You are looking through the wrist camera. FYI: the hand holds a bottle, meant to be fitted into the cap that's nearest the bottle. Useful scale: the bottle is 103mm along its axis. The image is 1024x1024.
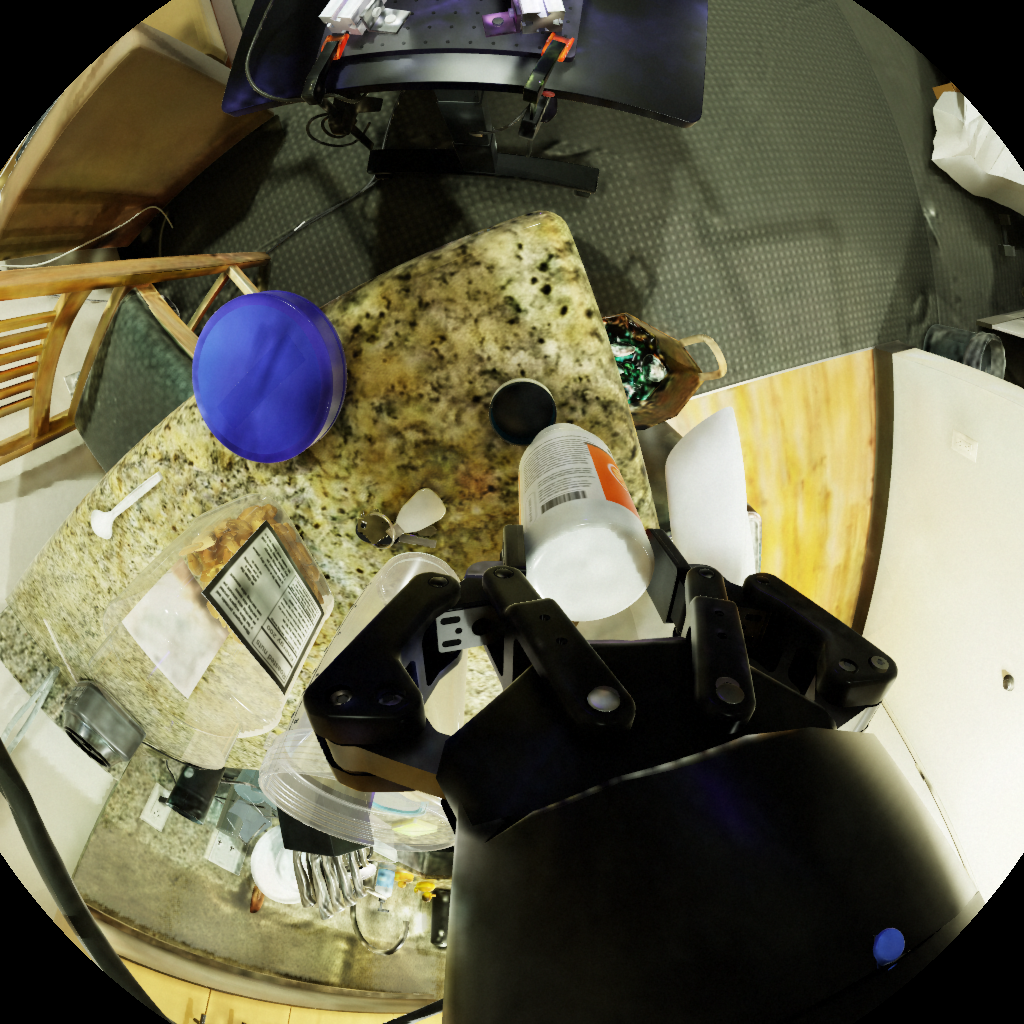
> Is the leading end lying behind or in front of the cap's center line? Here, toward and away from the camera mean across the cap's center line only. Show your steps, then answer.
Leading end at (562, 453), cap at (522, 414)
Gap along the axis ≈ 15.8 mm
Pushed straight in, it lands at (560, 443)
Its miss has a component of 34.6 px away from the viewer
Scale that way ≈ 1.61 px/mm
Offset = 34.6 / 1.61 = 21.5 mm
Final answer: Behind
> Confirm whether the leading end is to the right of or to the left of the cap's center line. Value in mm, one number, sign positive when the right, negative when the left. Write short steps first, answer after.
Leading end at (562, 453), cap at (522, 414)
Gap along the axis ≈ 15.8 mm
Pushed straight in, it lands at (560, 443)
Its miss has a component of 32.1 px to the right
Scale that way ≈ 1.69 px/mm
Offset = 32.1 / 1.69 = 19.0 mm
Final answer: 19.0
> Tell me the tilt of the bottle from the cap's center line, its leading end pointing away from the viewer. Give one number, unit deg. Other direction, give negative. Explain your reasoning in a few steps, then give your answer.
If it were straight, the bottle would be seen about 21° from end-on
It's seen about 27° from end-on
Its rear end leans 27 - 21 = 6° away from the viewer, so its leading end points toward the viewer
Final answer: -6
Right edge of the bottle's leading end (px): (594, 448)
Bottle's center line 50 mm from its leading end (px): (573, 500)
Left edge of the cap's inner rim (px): (491, 420)
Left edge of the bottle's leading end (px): (530, 458)
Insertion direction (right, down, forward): [0.02, -0.48, 0.88]
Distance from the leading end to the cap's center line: 28.7 mm
